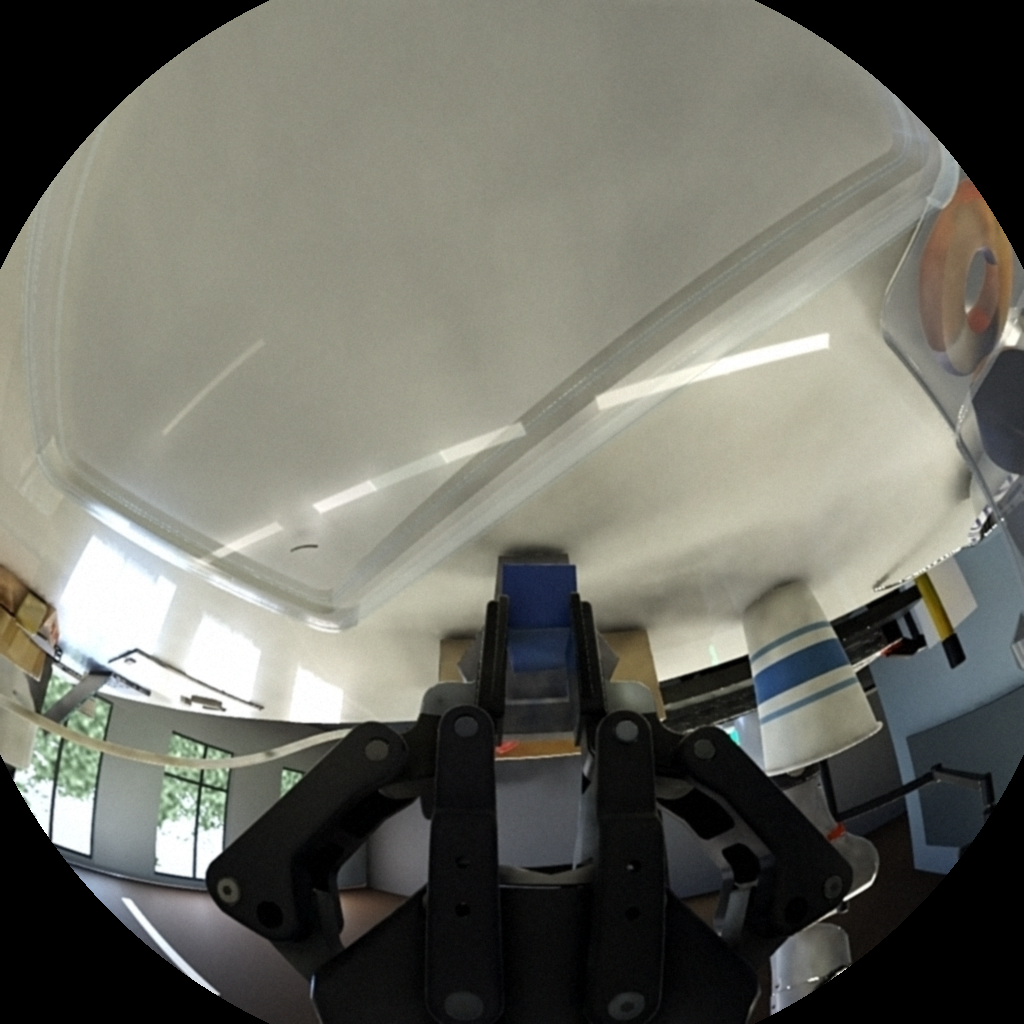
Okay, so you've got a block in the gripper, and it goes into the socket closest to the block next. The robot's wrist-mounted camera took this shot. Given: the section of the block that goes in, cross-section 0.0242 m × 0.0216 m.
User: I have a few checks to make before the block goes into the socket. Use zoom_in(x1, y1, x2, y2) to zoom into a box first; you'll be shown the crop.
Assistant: zoom_in(440, 580, 650, 790)
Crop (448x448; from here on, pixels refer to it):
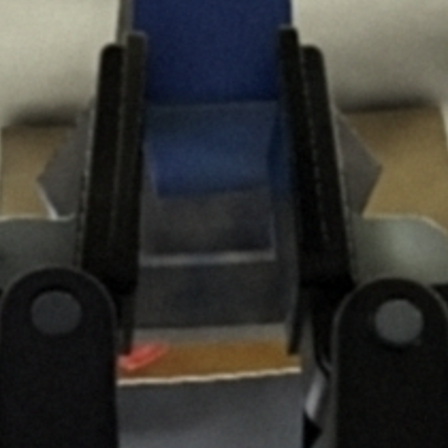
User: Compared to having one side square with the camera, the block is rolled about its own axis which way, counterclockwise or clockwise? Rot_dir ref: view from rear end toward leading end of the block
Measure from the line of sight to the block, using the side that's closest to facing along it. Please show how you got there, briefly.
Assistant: Across its leading end, its midline runs from (152, 137) to (274, 130)
Square to the camera, that would run from (152, 133) to (274, 134)
So it's rolled about 5° counterclockwise
Answer: Counterclockwise
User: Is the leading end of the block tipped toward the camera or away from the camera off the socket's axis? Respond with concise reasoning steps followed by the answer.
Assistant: Leading end at (213, 134)
30 mm back along its center line: (215, 20)
If it were straight, that would be at (218, 49)
The difference has a component of 29.7 px away from the camera
At about 6.31 px/mm, that's 29.7 / 6.31 = 4.7 mm
Its rear end leans asin(4.7 / 30) = 9° that way, so its leading end points toward the camera
Answer: Toward
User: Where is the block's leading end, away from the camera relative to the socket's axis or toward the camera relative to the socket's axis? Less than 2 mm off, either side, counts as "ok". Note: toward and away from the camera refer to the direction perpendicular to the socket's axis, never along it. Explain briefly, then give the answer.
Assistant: Leading end at (213, 134), socket at (211, 177)
Gap along the axis ≈ 7.5 mm
Pushed straight in, it lands at (212, 150)
Its miss has a component of 27.4 px away from the camera
Scale that way ≈ 5.32 px/mm
Offset = 27.4 / 5.32 = 5.2 mm
Answer: Away
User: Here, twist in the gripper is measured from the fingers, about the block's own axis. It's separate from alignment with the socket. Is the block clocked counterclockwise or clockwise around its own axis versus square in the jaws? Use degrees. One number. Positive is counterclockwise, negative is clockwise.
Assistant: 4
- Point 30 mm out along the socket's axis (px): (215, 106)
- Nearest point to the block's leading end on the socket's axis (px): (212, 162)
